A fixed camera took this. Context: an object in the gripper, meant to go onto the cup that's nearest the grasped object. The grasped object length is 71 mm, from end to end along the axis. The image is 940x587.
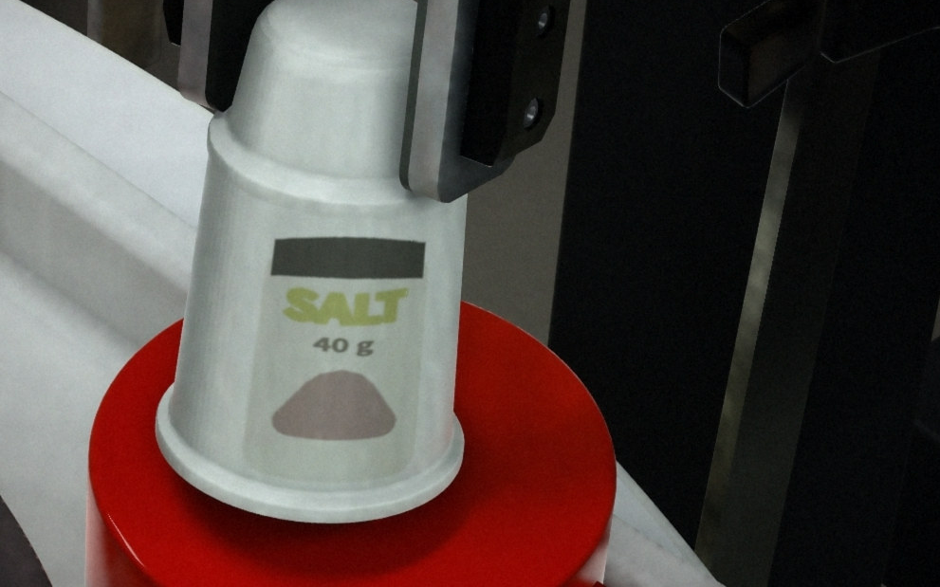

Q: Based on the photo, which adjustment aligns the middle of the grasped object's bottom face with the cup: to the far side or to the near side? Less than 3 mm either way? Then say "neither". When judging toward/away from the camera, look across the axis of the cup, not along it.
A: Far side
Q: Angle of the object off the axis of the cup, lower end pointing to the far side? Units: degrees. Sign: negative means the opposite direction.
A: -13
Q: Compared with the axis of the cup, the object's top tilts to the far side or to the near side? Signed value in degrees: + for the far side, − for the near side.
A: 13
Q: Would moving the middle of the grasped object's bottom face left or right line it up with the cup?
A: Right
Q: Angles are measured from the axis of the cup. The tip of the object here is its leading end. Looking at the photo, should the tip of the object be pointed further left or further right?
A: It should be pointed further right.
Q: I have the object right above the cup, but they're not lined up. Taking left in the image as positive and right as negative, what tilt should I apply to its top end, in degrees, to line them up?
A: 2°
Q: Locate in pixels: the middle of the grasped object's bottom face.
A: [309, 441]
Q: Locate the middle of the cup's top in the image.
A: [354, 453]
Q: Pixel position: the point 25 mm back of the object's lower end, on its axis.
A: [324, 297]
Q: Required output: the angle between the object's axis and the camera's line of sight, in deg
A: 59
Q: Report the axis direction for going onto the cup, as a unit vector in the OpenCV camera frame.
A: [-0.07, 0.74, 0.67]
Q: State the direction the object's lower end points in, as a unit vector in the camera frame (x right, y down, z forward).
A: [-0.11, 0.87, 0.48]
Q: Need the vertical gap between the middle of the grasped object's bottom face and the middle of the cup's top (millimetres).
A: 7
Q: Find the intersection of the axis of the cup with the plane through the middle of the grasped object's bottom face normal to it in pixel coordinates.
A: [356, 423]
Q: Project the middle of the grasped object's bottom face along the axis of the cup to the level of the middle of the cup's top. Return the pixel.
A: [307, 471]
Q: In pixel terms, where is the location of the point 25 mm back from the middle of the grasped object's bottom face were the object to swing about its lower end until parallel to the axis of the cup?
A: [316, 319]
